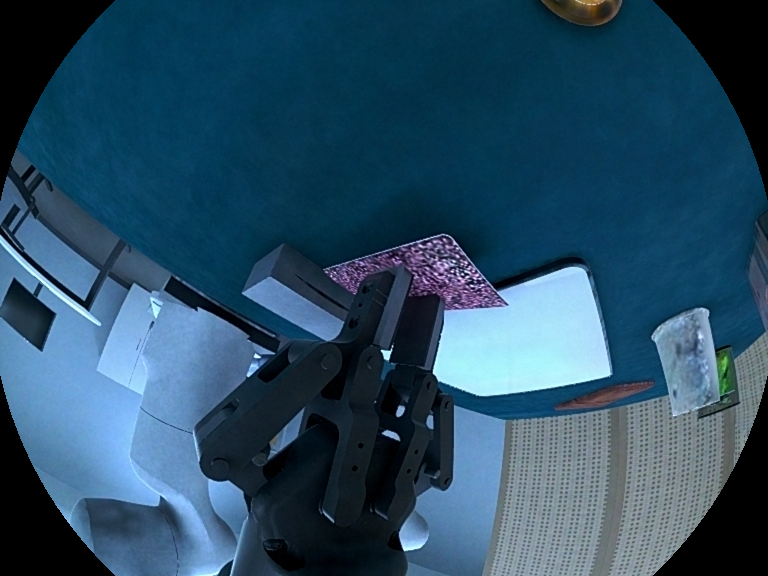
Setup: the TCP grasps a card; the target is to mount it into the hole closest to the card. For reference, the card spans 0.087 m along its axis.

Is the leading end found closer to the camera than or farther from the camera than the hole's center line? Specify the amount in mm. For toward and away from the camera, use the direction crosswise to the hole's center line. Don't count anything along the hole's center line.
Farther, 7.5 mm

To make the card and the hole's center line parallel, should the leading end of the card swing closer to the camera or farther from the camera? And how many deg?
Closer, 11°

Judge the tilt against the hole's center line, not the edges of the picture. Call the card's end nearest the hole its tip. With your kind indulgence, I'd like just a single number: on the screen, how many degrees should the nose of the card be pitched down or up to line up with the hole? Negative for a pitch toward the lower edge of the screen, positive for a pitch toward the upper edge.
-5°

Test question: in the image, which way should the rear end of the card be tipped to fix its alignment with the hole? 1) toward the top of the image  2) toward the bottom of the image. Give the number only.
1

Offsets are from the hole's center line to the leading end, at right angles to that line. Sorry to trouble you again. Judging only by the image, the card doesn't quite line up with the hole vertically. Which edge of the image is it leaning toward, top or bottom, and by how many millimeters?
Bottom, 2.5 mm

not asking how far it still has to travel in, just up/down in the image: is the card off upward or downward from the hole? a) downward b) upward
a

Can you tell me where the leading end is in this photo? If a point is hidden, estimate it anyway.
[357, 294]

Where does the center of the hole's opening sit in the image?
[329, 298]

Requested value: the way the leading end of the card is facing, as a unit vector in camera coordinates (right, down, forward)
[-0.66, 0.10, 0.74]

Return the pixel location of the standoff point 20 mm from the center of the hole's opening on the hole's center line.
[350, 292]

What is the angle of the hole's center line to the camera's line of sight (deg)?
41°

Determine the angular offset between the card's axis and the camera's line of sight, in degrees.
36°

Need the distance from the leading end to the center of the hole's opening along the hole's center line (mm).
17.9 mm

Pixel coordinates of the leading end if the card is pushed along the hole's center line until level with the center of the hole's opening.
[338, 300]

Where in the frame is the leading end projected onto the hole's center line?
[347, 293]
